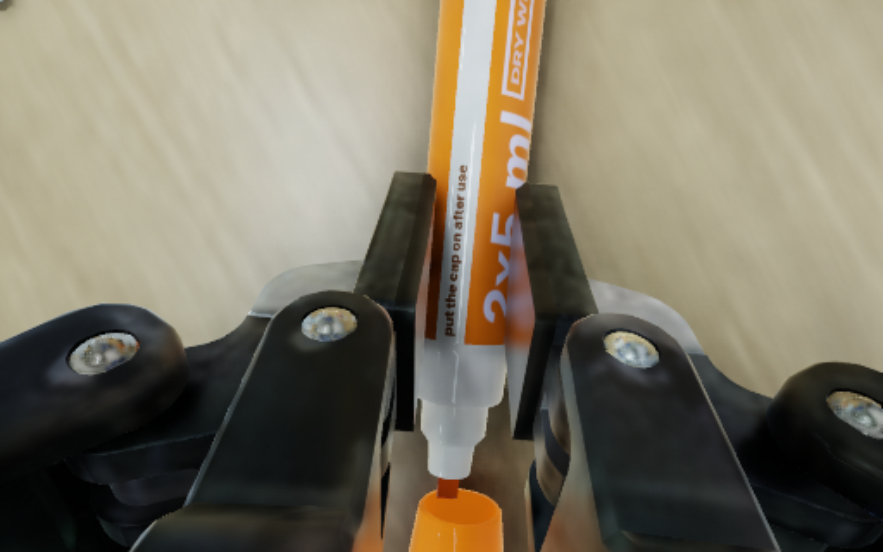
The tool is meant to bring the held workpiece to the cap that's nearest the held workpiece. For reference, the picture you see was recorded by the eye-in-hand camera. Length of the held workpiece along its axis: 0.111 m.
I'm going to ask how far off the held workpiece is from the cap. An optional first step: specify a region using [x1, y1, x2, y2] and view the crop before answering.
[320, 322, 550, 552]
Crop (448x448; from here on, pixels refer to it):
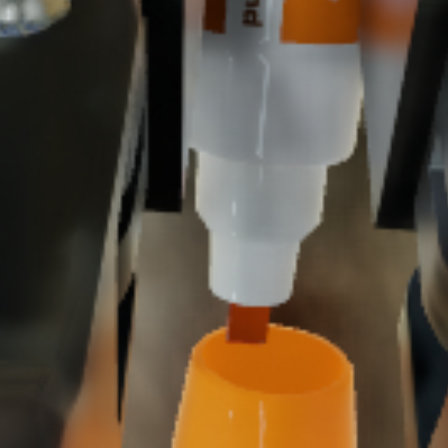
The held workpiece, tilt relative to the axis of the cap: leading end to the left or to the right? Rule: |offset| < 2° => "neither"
neither
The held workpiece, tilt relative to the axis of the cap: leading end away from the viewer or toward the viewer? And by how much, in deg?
0°
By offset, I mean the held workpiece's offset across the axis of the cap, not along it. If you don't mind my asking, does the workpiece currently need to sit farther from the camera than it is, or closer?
farther
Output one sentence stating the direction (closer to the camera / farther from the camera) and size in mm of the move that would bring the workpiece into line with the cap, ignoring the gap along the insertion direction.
Move it 2.0 mm farther from the camera.
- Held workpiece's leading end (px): (244, 350)
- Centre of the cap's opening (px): (272, 358)
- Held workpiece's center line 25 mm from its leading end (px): (269, 75)
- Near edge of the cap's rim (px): (270, 394)
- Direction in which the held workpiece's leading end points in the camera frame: [-0.09, 1.00, 0.02]
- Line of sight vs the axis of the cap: 65°
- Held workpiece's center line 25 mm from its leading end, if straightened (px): (268, 76)
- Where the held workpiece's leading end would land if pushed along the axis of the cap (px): (242, 365)
